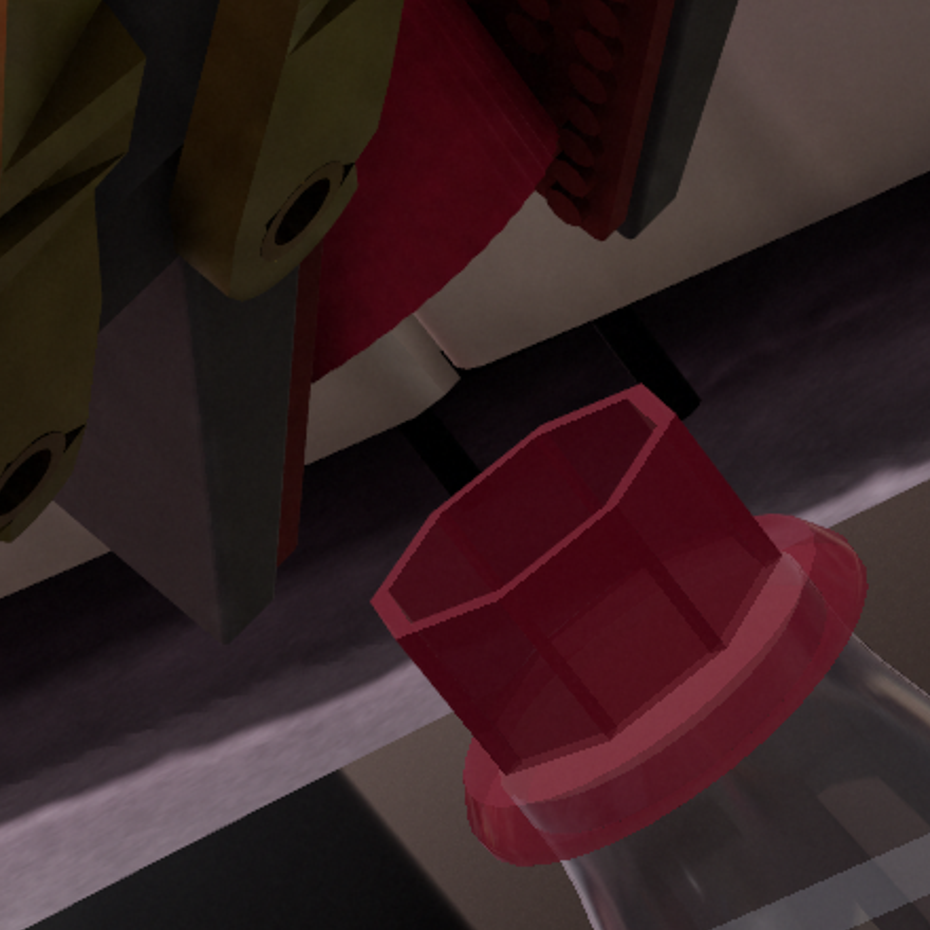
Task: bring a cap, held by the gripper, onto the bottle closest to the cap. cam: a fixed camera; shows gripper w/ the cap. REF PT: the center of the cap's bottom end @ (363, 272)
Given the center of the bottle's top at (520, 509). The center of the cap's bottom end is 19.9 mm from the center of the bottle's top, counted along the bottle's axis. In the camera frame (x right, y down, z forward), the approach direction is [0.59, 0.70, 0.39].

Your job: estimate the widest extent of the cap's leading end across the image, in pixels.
479 px
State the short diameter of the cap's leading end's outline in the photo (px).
120 px
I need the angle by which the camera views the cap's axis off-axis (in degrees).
75.7 degrees
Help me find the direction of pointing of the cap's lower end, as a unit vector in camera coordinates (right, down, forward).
[0.59, 0.71, 0.39]
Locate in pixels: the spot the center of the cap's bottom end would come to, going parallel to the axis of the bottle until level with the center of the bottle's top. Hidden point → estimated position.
(547, 508)
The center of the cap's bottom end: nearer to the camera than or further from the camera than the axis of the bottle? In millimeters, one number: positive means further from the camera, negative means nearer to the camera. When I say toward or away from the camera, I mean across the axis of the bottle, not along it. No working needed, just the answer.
-3.3
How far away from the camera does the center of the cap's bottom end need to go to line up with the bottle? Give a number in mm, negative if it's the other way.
3.3
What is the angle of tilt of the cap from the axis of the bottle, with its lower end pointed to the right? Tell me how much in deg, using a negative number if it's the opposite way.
-0.6
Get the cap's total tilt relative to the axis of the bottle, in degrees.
0.6 degrees
